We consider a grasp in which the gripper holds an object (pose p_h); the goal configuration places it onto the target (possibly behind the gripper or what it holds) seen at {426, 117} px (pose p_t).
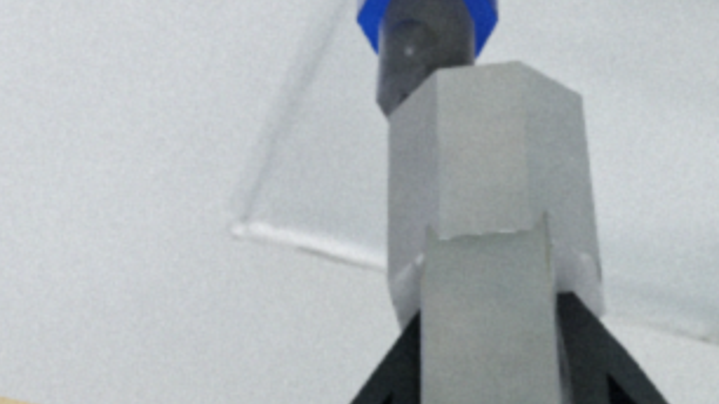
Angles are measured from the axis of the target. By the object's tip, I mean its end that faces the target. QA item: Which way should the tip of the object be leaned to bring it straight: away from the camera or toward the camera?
The tip should be leaned 4° away from the camera.

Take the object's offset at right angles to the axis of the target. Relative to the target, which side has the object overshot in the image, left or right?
Right
